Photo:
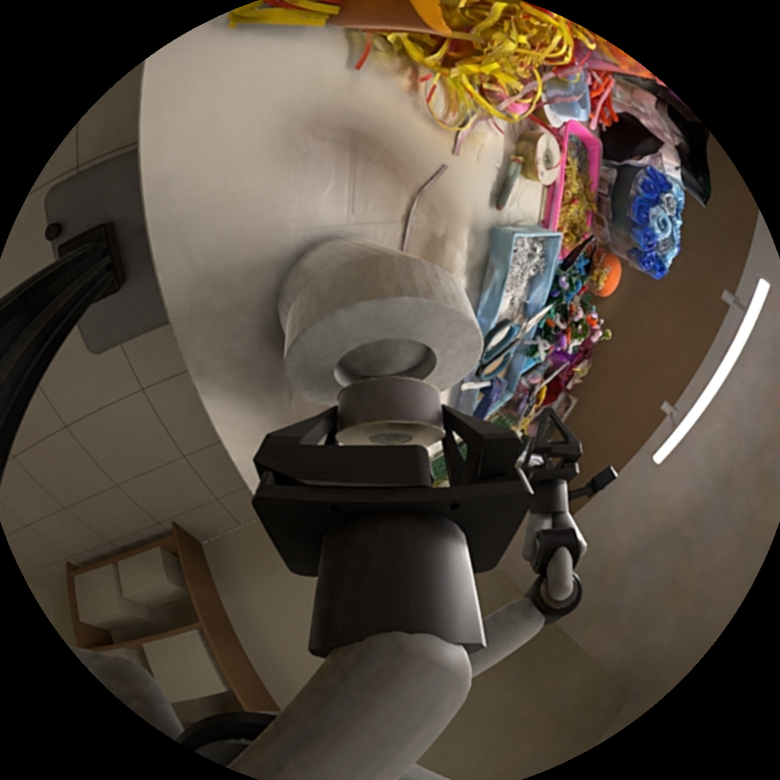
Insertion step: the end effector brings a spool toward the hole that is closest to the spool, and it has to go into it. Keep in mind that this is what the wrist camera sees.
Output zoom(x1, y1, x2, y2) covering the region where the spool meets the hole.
zoom(280, 290, 480, 490)
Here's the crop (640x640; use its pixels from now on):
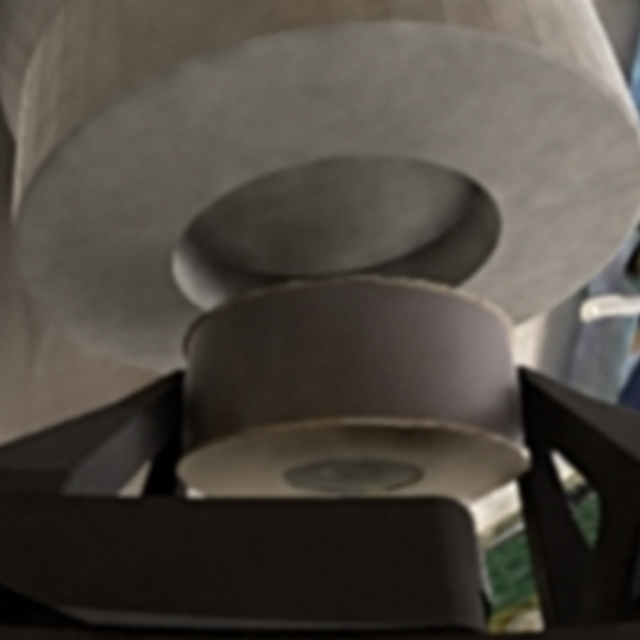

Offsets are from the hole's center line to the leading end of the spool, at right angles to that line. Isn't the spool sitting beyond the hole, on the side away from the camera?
Yes

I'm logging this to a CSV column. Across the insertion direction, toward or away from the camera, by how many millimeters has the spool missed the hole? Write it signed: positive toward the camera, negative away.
-4.1

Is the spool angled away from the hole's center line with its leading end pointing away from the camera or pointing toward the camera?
toward

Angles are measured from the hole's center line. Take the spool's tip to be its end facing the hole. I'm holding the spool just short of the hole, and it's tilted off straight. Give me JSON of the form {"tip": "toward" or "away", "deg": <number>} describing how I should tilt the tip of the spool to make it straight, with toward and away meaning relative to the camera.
{"tip": "away", "deg": 2}

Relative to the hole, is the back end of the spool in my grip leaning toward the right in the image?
No
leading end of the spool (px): (350, 352)
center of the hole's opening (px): (339, 256)
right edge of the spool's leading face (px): (515, 344)
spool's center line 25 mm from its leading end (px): (353, 469)
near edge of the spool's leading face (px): (337, 277)
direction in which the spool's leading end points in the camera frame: [-0.02, -0.91, 0.41]
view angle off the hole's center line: 60 degrees
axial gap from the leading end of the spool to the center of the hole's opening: 20.7 mm
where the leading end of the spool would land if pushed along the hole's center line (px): (336, 266)
